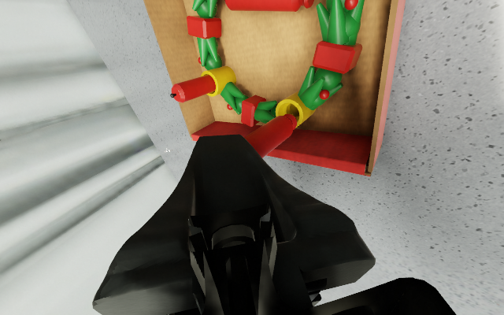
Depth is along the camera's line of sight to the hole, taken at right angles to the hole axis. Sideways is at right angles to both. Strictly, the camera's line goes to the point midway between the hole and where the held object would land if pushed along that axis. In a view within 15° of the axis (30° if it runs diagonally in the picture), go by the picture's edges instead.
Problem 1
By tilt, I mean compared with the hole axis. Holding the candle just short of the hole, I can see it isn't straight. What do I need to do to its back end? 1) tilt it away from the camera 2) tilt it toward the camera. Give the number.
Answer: 2
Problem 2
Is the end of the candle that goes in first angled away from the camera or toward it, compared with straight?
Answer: toward
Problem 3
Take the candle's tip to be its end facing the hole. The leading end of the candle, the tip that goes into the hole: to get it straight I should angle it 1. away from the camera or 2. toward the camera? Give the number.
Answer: 1
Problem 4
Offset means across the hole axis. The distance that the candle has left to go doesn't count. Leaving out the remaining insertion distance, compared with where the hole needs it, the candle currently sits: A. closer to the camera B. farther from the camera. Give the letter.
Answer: A
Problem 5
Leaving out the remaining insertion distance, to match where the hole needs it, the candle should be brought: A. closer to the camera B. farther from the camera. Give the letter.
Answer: B
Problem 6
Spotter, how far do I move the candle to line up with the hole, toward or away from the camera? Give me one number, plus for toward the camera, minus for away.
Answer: -7.7 mm
